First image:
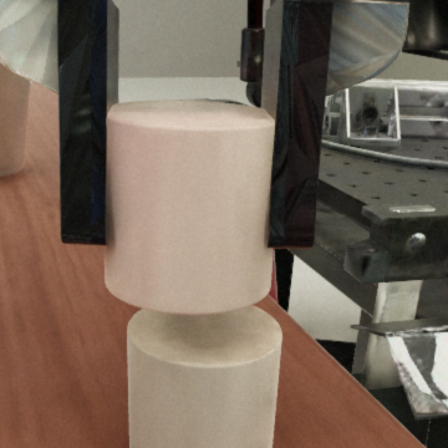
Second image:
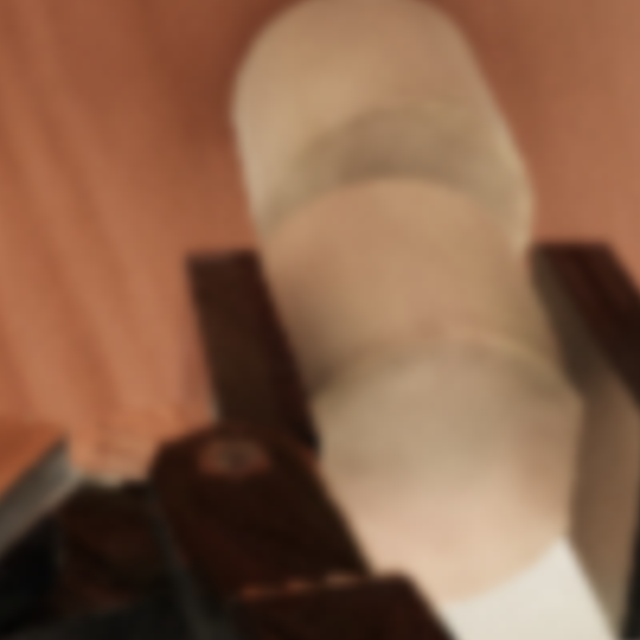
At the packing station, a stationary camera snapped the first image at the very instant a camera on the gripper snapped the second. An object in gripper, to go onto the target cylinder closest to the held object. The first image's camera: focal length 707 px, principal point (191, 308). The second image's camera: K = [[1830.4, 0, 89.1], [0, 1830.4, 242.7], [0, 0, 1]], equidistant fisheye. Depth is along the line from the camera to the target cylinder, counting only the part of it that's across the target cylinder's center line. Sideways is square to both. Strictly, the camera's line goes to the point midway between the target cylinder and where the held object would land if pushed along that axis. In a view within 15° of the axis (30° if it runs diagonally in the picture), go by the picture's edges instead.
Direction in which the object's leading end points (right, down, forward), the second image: [-0.04, -0.48, 0.87]
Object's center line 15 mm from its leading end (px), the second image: (408, 391)
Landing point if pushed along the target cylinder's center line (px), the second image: (364, 254)
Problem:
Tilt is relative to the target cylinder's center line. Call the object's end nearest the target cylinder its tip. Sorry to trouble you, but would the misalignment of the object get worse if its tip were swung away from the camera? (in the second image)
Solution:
Yes
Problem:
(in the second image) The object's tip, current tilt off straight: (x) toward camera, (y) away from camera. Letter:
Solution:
y
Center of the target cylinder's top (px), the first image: (204, 326)
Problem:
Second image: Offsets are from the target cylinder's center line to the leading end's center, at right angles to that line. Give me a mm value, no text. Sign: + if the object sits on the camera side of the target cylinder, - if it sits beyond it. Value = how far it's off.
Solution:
-1.7
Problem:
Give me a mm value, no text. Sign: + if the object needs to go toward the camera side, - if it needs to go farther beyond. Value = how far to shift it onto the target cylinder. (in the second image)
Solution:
1.7
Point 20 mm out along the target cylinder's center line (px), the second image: (436, 337)
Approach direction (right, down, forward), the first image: [-0.03, 0.90, 0.43]
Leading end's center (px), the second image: (381, 307)
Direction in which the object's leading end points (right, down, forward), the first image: [-0.03, 0.92, 0.40]
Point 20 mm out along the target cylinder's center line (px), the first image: (209, 223)
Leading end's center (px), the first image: (188, 282)
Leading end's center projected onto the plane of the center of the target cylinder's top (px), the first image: (186, 333)
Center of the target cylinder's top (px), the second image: (398, 229)
